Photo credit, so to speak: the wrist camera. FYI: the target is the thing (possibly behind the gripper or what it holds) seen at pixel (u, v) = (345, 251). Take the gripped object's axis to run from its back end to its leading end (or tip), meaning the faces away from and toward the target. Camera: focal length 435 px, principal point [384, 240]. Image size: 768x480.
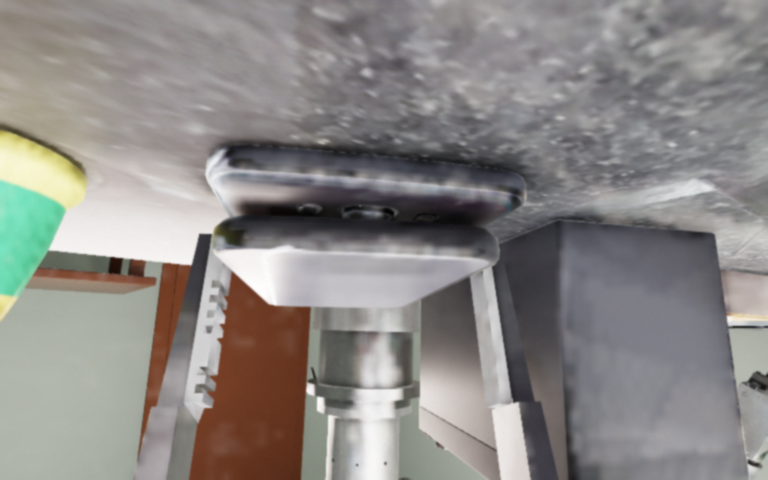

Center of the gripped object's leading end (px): [346, 268]
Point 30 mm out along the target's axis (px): [342, 332]
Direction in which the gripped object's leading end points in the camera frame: [0.01, -0.97, 0.24]
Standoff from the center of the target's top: 5.4 mm
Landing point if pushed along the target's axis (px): [346, 254]
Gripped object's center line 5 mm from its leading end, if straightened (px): [345, 280]
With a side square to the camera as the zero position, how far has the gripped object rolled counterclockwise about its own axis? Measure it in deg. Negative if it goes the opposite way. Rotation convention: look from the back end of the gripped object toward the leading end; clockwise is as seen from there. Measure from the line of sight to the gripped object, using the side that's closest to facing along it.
-3
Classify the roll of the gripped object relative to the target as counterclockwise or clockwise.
Counterclockwise
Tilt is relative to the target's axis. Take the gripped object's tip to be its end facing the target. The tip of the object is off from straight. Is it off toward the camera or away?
away
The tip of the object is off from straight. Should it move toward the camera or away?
toward
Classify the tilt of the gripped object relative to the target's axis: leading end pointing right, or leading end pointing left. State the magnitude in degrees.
Left, 1°
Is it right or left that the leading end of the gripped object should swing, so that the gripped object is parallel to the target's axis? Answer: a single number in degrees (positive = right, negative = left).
+1
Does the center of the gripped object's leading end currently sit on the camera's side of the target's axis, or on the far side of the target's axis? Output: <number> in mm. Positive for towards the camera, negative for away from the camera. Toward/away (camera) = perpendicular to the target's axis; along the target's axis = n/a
-7.5
